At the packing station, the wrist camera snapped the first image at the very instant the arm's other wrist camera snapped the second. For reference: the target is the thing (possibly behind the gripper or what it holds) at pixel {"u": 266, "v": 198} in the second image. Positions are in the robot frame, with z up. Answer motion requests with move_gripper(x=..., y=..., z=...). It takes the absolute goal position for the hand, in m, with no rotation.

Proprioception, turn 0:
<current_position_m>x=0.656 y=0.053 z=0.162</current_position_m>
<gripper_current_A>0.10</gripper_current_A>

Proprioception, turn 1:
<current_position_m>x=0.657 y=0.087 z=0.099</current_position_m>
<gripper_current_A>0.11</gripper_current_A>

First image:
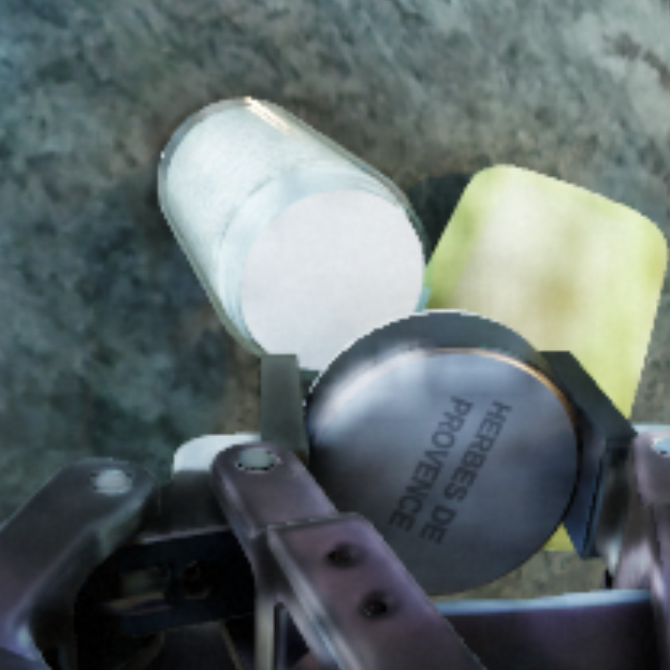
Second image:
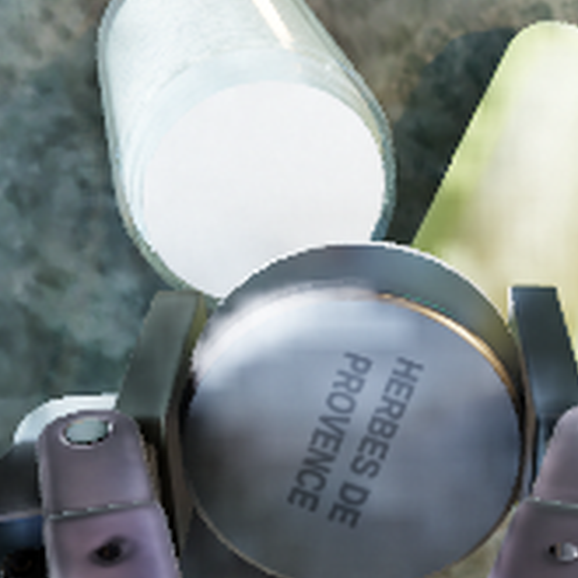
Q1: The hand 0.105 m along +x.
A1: move_gripper(x=0.762, y=0.087, z=0.099)
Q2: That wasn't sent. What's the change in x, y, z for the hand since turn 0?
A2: x=0.001 y=0.034 z=-0.063
